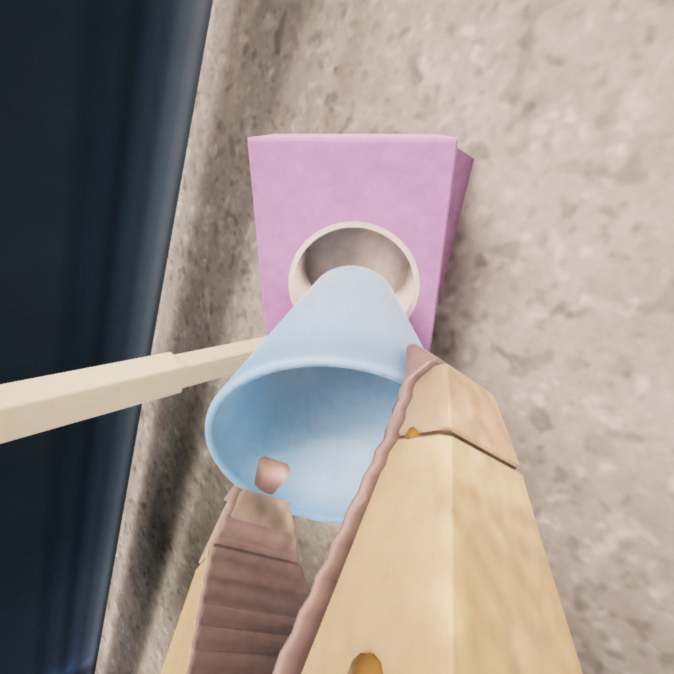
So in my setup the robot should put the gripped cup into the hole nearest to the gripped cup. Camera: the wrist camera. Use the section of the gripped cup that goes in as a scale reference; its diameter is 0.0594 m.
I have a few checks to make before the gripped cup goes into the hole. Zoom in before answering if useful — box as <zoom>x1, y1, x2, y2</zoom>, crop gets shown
<zoom>200, 140, 540, 480</zoom>
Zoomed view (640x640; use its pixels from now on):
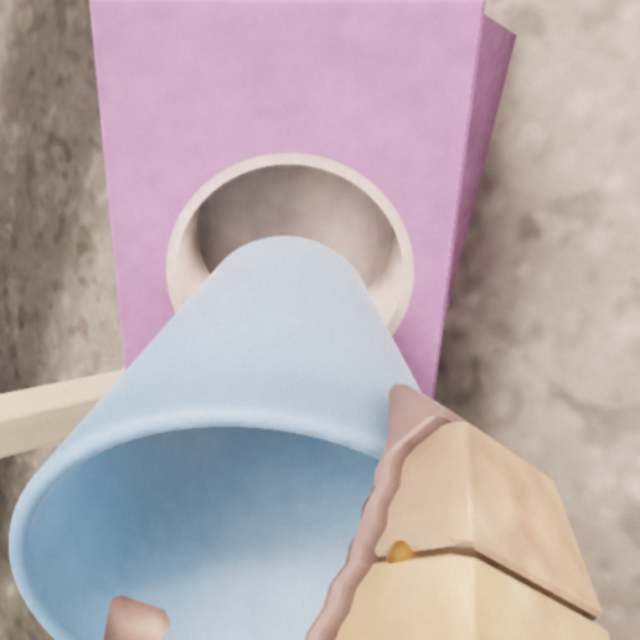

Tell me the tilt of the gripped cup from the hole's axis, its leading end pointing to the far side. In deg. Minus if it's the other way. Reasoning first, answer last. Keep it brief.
If it were straight, the gripped cup would be seen about 23° from end-on
It's seen about 33° from end-on
Its tail end leans 33 - 23 = 10° to the far side, so its leading end points to the near side
Final answer: -10

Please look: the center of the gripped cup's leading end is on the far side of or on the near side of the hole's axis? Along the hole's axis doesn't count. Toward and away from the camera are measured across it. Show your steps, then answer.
Leading end at (287, 303), hole at (288, 278)
Gap along the axis ≈ 5.1 mm
Pushed straight in, it lands at (288, 296)
Its miss has a component of 17.5 px to the far side
Scale that way ≈ 3.44 px/mm
Offset = 17.5 / 3.44 = 5.1 mm
Final answer: Far side

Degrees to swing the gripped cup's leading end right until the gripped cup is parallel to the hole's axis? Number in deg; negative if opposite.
-1

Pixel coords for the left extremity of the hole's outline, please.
(176, 266)

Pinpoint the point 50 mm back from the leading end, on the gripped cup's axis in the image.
(270, 430)

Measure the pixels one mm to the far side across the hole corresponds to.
3.5

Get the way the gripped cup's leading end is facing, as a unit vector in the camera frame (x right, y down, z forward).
[0.10, -0.61, 0.78]

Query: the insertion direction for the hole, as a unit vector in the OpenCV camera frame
[0.08, -0.48, 0.88]

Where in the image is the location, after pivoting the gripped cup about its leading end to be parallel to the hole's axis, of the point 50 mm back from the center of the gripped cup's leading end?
(276, 399)
